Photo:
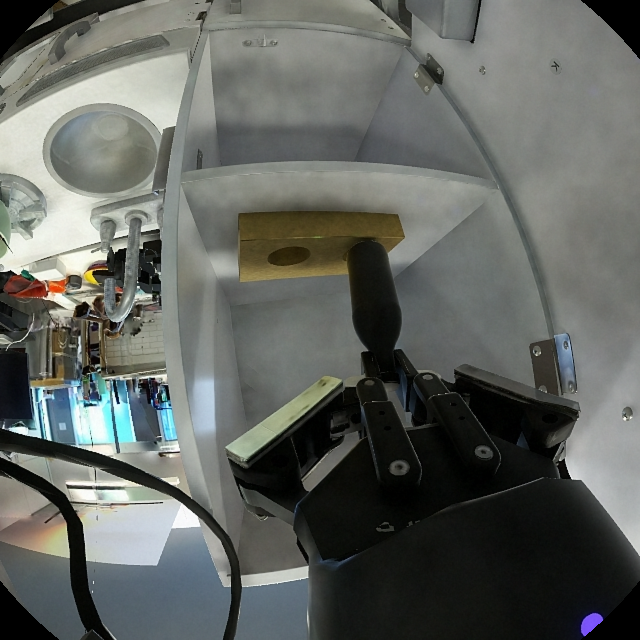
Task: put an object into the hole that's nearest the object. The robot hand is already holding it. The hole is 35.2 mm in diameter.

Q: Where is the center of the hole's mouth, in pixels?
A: (362, 254)
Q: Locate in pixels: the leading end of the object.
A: (366, 255)
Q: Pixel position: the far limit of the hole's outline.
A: (363, 261)
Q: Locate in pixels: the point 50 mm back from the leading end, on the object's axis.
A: (375, 306)
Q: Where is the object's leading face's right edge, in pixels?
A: (387, 251)
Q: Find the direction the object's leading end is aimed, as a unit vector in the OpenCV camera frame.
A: [-0.01, -0.81, 0.59]
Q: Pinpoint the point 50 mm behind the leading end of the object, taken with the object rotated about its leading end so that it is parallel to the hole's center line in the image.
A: (380, 318)
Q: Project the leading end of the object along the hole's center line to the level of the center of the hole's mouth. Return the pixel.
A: (363, 244)
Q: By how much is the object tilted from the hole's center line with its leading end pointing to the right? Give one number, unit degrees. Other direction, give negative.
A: 2
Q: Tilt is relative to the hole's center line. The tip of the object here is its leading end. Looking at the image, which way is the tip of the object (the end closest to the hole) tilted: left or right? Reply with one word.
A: right
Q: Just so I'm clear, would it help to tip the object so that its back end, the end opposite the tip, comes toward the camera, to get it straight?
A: No
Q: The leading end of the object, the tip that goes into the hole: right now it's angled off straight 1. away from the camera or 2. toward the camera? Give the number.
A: 1
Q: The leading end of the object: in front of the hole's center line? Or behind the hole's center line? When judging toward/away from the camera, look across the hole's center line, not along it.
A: In front
